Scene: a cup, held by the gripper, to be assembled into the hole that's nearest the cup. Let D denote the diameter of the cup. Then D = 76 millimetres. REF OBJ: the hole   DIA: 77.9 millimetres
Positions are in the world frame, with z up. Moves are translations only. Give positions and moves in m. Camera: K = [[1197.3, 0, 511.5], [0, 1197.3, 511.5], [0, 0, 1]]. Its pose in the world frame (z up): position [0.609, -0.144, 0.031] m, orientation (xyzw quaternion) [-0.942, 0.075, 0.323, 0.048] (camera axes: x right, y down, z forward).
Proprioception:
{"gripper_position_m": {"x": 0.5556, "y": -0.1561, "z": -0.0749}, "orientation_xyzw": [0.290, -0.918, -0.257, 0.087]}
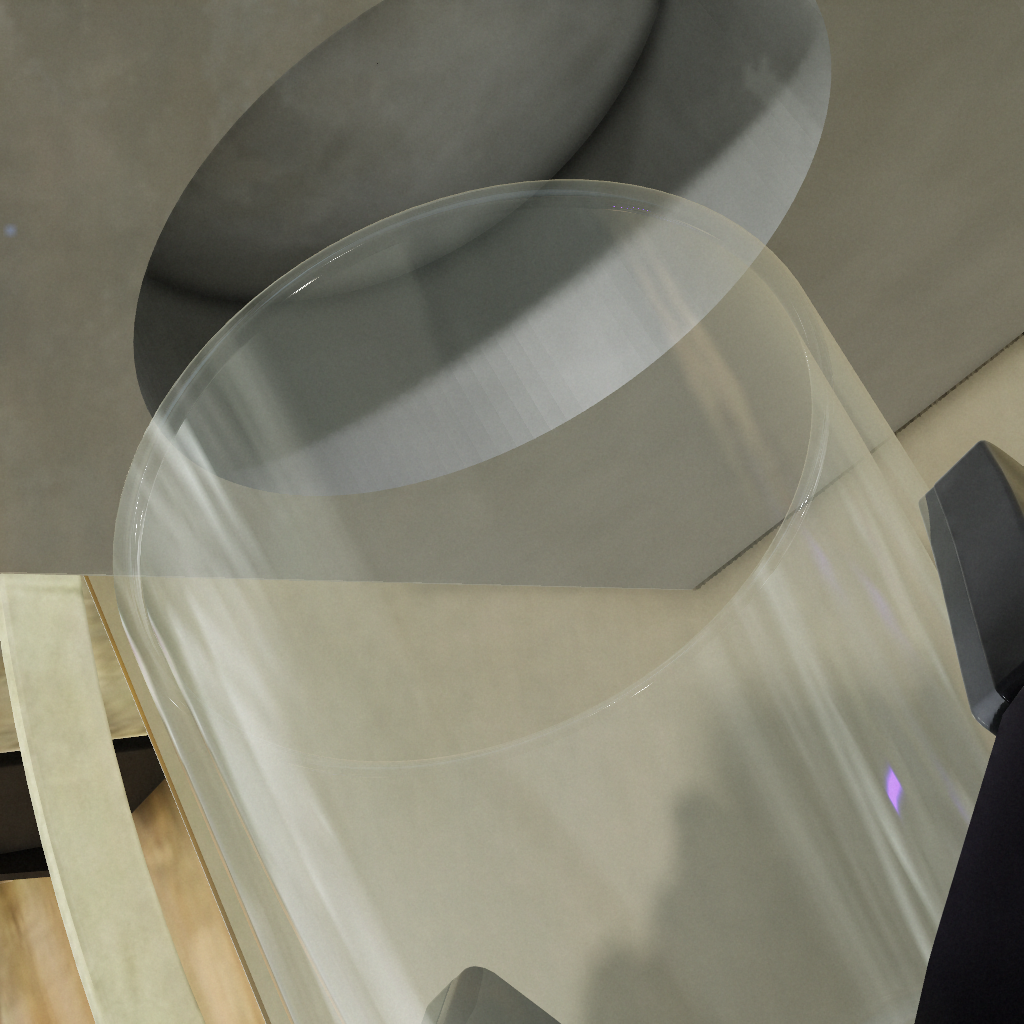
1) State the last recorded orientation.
[0.290, -0.918, -0.257, 0.087]

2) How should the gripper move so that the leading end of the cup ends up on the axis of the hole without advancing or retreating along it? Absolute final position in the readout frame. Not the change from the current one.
{"x": 0.5696, "y": -0.1489, "z": -0.0754}

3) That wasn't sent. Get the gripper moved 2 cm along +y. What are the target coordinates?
{"x": 0.5556, "y": -0.1361, "z": -0.0749}
